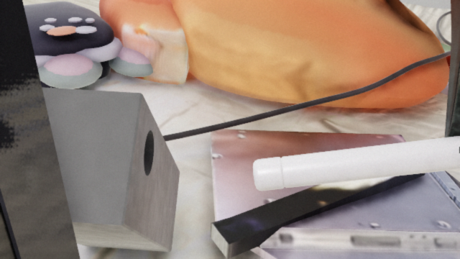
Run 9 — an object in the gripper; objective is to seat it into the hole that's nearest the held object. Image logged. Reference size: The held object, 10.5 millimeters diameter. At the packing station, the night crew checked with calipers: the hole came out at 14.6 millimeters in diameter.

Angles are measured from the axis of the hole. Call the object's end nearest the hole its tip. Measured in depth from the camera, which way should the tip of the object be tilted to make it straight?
Toward the camera

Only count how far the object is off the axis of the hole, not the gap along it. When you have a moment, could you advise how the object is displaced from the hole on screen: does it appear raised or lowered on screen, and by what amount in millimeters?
Lowered, 5.2 mm

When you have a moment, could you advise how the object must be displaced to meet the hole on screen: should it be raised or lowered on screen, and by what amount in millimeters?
Raised, 5.2 mm

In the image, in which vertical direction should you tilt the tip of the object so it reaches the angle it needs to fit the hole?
Up

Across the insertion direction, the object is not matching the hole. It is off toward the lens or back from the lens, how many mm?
Back from the lens, 6.7 mm.

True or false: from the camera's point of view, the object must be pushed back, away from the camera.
False
